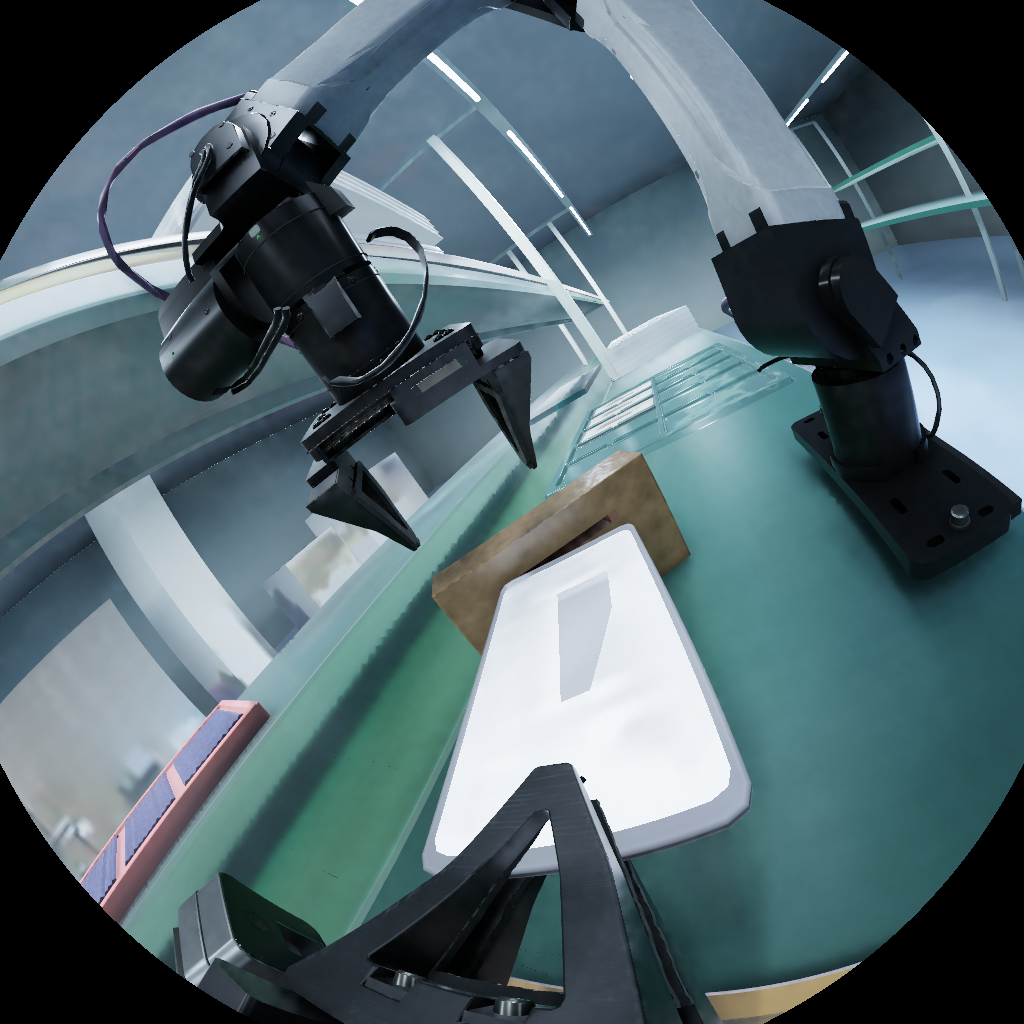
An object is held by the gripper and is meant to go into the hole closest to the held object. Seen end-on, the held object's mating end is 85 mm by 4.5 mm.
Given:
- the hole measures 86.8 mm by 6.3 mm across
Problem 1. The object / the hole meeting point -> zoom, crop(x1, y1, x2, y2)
crop(440, 380, 930, 870)
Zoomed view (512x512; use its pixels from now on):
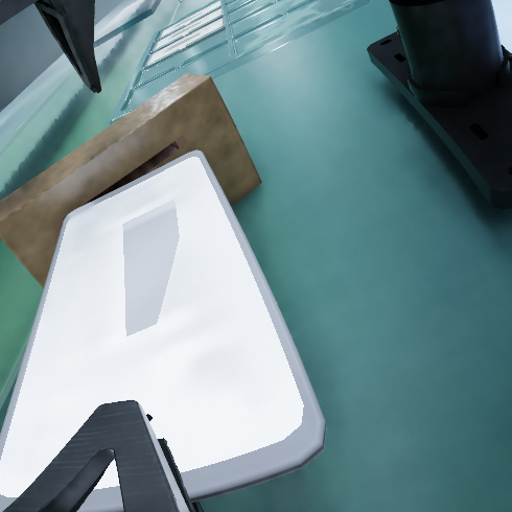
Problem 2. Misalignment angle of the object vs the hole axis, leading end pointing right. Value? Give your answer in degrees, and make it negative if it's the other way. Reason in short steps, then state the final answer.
Leading end at (132, 184)
50 mm back along its center line: (134, 230)
If it were straight, that would be at (166, 219)
The difference has a component of 29.7 px left
At about 2.14 px/mm, that's 29.7 / 2.14 = 13.9 mm
Its tail end leans asin(13.9 / 50) = 16° that way, so its leading end points right
Final answer: +16
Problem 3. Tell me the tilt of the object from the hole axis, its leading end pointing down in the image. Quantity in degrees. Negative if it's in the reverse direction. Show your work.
Leading end at (132, 184)
50 mm back along its center line: (134, 230)
If it were straight, that would be at (166, 219)
The difference has a component of 10.6 px down in the image
At about 2.07 px/mm, that's 10.6 / 2.07 = 5.1 mm
Its tail end leans asin(5.1 / 50) = 6° that way, so its leading end points up in the image
Final answer: -6
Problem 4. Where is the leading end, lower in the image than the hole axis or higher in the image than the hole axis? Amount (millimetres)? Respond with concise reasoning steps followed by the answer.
Leading end at (132, 184), hole at (121, 184)
Gap along the axis ≈ 26.8 mm
Pushed straight in, it lands at (119, 171)
Its miss has a component of 12.9 px up in the image
Scale that way ≈ 1.55 px/mm
Offset = 12.9 / 1.55 = 8.3 mm
Final answer: 8.3 mm higher
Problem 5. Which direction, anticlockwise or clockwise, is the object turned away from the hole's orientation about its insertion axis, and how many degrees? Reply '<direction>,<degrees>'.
clockwise,2
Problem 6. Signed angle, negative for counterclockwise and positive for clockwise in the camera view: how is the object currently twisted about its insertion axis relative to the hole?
2°
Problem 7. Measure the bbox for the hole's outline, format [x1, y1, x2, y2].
[60, 140, 179, 227]
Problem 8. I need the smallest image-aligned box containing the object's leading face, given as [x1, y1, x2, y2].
[71, 150, 196, 216]
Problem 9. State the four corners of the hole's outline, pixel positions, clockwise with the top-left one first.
(60, 220), (175, 140), (179, 148), (66, 227)
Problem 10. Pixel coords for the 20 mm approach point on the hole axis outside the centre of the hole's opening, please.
(130, 194)
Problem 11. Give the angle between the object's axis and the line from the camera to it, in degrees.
24
